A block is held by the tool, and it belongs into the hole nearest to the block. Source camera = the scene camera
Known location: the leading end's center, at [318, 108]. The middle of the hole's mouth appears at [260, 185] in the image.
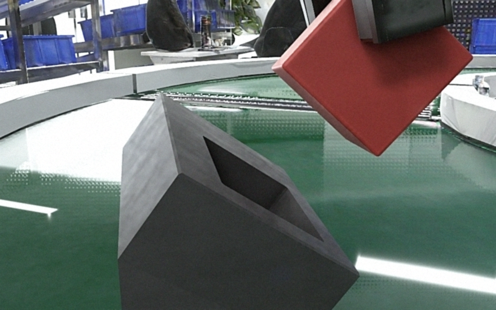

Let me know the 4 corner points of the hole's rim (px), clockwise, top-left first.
[202, 135], [287, 187], [325, 243], [222, 183]

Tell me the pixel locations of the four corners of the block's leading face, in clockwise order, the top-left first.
[270, 68], [280, 66], [378, 158], [347, 140]

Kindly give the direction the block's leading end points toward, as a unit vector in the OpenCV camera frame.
[-0.67, 0.73, 0.10]

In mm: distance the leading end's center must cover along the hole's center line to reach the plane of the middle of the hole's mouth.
29.1 mm

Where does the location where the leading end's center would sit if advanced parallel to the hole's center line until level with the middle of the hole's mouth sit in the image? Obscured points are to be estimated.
[260, 185]

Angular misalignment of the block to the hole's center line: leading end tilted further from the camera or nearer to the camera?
nearer

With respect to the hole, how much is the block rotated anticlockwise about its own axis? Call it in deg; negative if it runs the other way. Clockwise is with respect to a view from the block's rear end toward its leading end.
-16.8

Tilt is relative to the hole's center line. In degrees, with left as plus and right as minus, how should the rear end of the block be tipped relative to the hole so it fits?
+5.9°

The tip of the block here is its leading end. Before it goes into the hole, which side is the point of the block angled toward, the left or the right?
It's angled toward the left.

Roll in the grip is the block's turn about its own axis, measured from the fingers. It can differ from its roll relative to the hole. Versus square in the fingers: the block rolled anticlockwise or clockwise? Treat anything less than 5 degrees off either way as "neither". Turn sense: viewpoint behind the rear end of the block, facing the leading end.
clockwise

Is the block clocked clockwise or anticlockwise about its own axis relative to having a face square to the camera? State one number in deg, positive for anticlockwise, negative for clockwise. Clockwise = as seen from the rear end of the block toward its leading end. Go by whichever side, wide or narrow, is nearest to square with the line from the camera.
10.1

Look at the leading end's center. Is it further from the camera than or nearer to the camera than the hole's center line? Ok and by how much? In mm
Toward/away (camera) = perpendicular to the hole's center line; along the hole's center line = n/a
further, 0.4 mm

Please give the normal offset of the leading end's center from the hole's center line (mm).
0.4 mm
